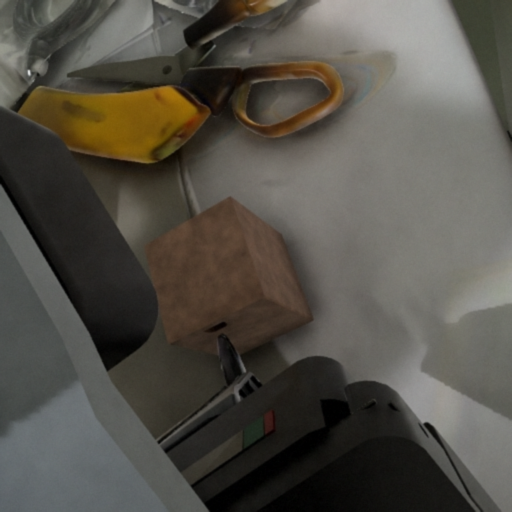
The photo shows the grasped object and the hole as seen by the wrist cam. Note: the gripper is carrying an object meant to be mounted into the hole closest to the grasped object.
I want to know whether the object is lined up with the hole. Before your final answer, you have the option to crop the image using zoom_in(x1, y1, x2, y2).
zoom_in(180, 300, 280, 400)
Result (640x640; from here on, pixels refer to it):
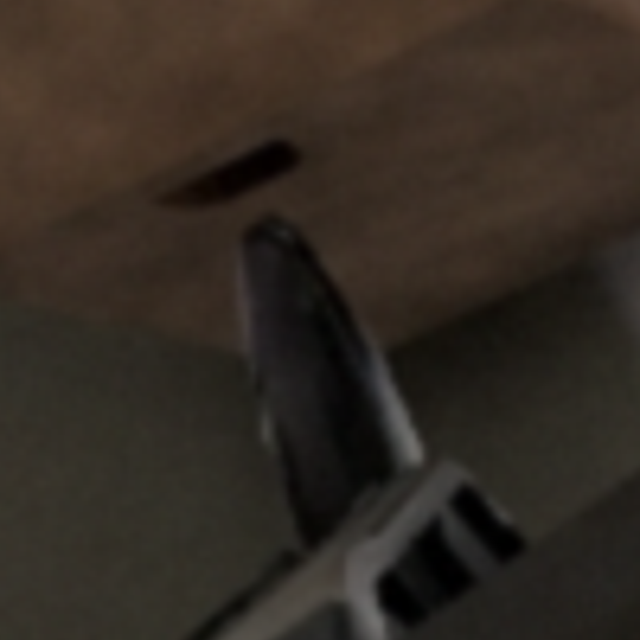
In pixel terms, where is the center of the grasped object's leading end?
[275, 233]
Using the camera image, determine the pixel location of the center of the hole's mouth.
[235, 178]
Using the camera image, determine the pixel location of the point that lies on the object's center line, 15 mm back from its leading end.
[355, 459]
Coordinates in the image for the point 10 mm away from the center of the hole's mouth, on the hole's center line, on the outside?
[285, 349]
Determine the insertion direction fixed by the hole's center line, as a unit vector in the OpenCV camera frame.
[-0.30, -0.86, 0.42]
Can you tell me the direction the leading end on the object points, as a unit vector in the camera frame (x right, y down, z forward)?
[-0.32, -0.69, 0.65]
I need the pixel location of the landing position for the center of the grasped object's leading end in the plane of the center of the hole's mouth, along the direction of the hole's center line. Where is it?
[261, 188]
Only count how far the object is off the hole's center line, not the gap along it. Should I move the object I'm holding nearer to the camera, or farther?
I should move it nearer.
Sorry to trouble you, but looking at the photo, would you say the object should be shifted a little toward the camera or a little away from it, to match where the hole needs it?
toward
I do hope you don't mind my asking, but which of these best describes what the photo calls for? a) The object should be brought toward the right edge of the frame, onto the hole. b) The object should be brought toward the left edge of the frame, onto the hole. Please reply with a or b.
b
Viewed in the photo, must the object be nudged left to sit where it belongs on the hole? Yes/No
Yes
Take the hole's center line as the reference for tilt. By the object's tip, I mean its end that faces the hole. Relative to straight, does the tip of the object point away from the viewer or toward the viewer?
away
